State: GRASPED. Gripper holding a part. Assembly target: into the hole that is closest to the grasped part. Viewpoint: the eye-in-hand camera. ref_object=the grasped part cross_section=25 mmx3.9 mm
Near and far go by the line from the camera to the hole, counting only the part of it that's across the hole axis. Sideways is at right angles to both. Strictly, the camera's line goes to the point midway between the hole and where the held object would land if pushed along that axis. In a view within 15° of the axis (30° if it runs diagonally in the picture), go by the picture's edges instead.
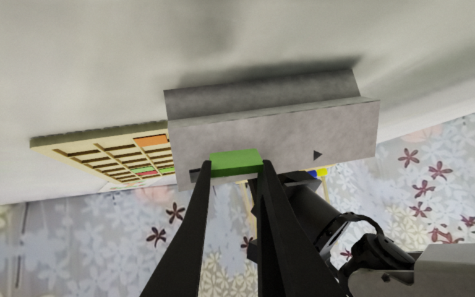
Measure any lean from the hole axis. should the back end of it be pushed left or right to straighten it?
right

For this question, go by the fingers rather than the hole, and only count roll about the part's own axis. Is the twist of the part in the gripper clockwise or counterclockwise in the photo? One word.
counterclockwise

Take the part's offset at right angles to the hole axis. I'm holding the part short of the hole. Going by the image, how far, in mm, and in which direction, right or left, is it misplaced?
13.6 mm, right

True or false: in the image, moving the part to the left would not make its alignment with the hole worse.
True

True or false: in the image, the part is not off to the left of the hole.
True

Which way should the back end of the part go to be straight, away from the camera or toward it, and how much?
Away from the camera, 5 degrees.

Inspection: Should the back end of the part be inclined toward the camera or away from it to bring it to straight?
The back end should be inclined 5° away from the camera.

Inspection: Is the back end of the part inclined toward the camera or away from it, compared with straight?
The back end is inclined 5° toward the camera.

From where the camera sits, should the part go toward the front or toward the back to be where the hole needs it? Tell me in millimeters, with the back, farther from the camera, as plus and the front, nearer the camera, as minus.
+9.9 mm

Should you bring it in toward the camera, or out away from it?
Out away from it

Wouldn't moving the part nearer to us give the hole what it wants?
No
